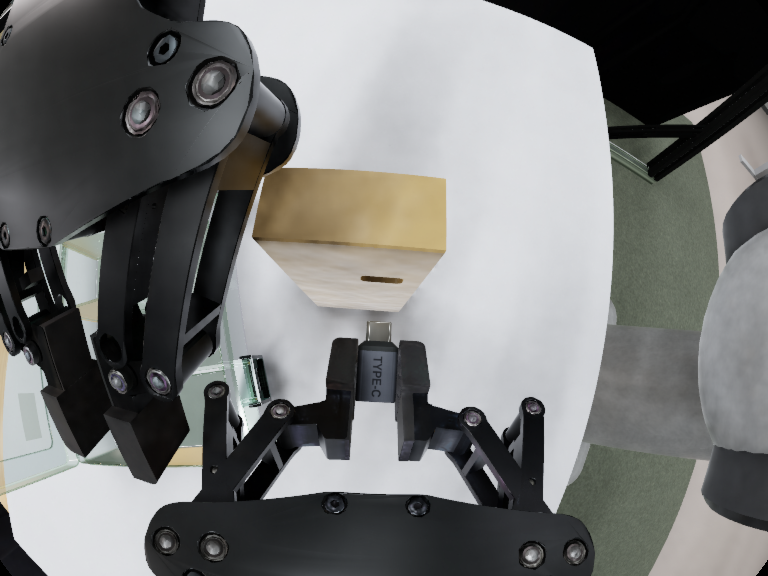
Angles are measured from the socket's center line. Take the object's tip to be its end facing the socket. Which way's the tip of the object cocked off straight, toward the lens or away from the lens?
Away
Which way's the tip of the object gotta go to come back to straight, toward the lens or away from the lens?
Toward
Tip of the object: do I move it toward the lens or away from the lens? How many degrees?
Toward the lens, 2.6°
